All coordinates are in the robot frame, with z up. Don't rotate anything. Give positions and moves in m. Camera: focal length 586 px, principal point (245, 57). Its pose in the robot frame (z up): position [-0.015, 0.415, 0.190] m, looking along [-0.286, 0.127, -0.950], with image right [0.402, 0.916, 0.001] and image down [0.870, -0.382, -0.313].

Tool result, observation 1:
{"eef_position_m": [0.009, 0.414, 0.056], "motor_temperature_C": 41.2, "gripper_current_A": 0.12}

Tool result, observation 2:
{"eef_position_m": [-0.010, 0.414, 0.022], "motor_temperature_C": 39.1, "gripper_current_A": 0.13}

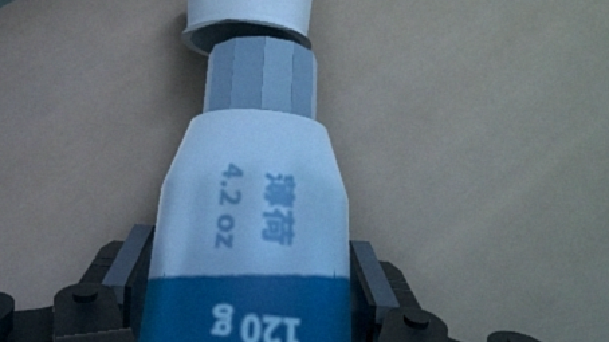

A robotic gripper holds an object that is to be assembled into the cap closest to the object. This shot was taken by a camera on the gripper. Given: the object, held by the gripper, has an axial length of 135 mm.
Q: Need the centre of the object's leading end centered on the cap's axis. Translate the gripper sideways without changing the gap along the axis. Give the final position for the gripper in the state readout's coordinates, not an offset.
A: [-0.013, 0.409, 0.022]
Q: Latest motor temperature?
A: 39.1 C
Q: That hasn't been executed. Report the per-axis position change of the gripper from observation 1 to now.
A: [-0.019, 0.000, -0.034]
